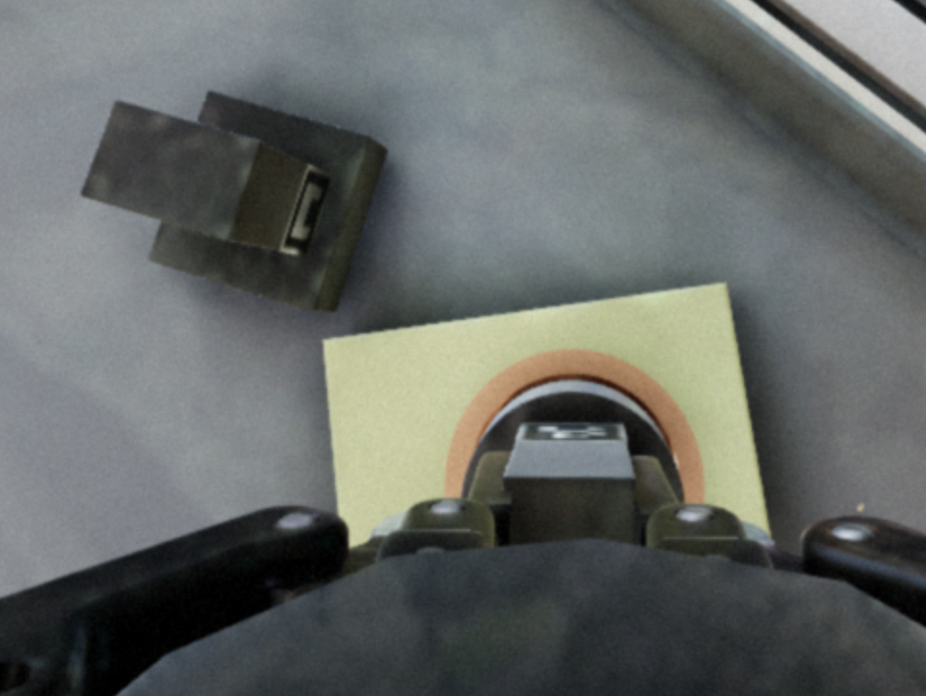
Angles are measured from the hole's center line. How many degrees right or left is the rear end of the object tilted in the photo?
2° right.
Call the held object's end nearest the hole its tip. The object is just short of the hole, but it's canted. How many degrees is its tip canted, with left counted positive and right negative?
+2°
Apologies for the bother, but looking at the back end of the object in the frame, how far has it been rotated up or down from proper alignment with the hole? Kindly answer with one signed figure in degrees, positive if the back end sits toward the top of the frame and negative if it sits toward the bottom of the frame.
-3°
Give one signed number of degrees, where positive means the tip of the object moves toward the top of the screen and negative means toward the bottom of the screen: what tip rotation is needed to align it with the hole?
-3
